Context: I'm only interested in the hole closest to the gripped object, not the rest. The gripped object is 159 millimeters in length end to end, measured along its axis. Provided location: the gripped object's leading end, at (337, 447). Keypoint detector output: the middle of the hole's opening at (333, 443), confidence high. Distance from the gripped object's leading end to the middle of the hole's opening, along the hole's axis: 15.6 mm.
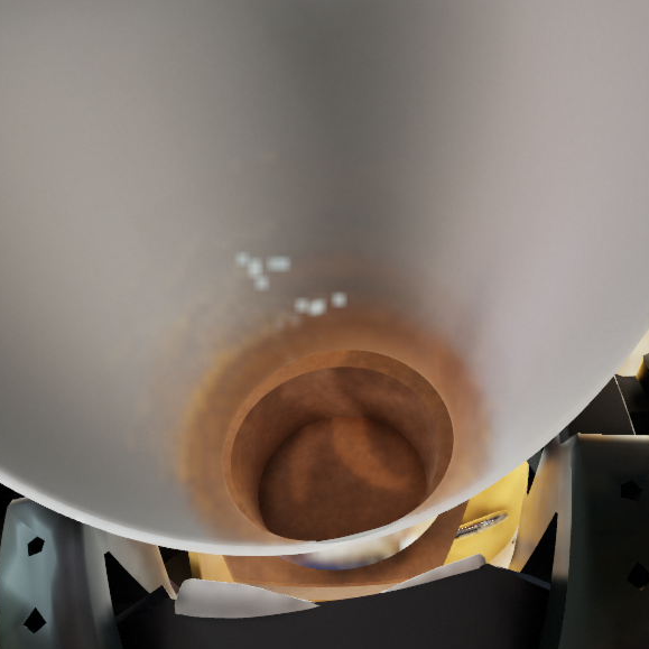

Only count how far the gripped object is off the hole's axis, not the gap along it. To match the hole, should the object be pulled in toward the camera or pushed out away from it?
Pushed out

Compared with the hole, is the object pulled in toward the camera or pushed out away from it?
Pulled in

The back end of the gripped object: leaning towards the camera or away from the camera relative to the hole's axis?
Towards

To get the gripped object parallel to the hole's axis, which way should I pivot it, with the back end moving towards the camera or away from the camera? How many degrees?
Away, 9 deg

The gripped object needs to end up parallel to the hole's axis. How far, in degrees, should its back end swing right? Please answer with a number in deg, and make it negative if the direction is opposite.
2

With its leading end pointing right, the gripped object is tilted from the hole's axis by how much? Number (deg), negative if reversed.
2

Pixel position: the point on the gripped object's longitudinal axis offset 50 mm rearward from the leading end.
(312, 352)

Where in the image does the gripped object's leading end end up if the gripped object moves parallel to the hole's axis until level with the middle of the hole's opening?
(341, 468)

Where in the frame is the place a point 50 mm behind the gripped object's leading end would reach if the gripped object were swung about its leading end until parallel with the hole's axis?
(314, 324)

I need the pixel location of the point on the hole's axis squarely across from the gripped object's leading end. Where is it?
(328, 420)
